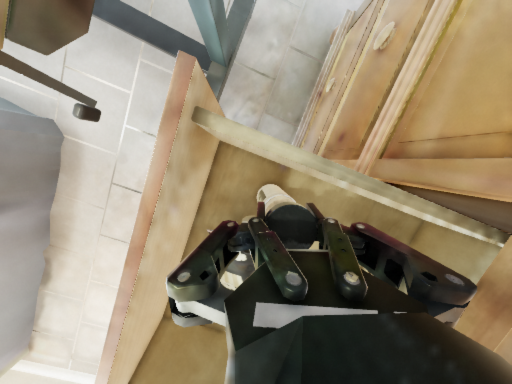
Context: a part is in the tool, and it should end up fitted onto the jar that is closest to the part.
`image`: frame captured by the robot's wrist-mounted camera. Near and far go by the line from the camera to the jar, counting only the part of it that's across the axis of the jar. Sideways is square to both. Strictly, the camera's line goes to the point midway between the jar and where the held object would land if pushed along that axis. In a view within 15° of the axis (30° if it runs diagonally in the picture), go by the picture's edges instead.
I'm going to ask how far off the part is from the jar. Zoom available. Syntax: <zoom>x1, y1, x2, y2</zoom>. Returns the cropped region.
<zoom>230, 170, 330, 270</zoom>
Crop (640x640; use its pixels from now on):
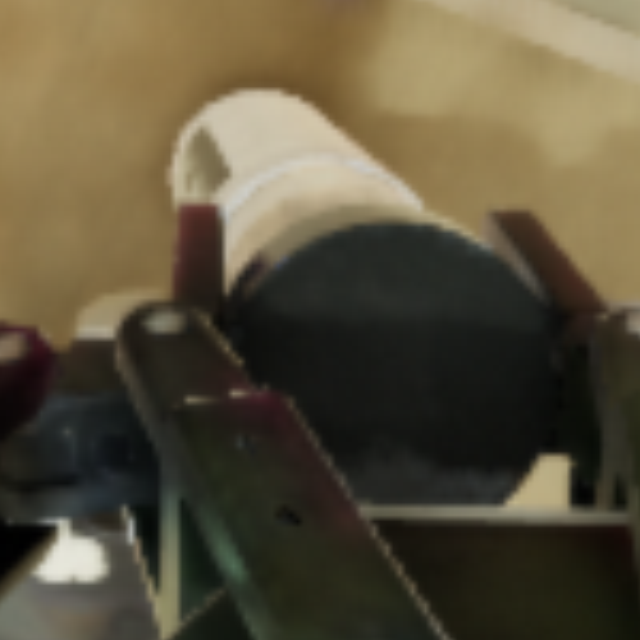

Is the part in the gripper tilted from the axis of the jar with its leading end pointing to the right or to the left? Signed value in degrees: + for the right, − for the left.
0
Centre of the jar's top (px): (338, 302)
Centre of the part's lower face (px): (370, 357)
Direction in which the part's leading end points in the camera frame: [-0.01, -0.14, 0.99]
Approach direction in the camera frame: [-0.05, -0.20, 0.98]
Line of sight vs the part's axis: 23 degrees
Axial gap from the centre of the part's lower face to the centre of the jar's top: 22.3 mm
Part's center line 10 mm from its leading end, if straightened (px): (388, 388)
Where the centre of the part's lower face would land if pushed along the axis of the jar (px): (336, 301)
